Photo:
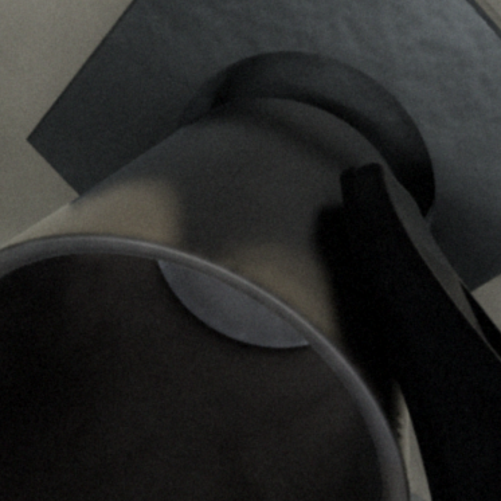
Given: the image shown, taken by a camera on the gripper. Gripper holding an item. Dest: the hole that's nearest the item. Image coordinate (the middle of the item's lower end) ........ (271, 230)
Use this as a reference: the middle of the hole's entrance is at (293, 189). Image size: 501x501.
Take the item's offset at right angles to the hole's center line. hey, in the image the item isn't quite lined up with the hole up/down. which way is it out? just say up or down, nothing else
down
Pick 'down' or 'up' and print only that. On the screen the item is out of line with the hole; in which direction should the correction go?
up
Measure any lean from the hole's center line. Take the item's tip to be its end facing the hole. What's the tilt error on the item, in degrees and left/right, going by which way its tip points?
5° left
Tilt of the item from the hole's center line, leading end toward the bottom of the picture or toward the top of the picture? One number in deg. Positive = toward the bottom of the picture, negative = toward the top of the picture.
2
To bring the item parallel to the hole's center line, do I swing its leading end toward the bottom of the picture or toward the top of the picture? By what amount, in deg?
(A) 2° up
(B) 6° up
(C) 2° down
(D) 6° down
A
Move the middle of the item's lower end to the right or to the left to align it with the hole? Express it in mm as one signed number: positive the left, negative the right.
-5
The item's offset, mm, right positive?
-5 mm
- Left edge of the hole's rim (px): (170, 174)
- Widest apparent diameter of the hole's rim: 276 px
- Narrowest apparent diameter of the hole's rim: 244 px
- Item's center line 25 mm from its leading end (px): (246, 277)
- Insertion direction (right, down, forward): [0.30, -0.34, 0.89]
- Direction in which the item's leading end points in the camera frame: [0.21, -0.31, 0.93]
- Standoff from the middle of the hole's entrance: 5 mm
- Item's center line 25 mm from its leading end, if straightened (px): (236, 279)
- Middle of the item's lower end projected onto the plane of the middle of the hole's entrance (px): (277, 222)
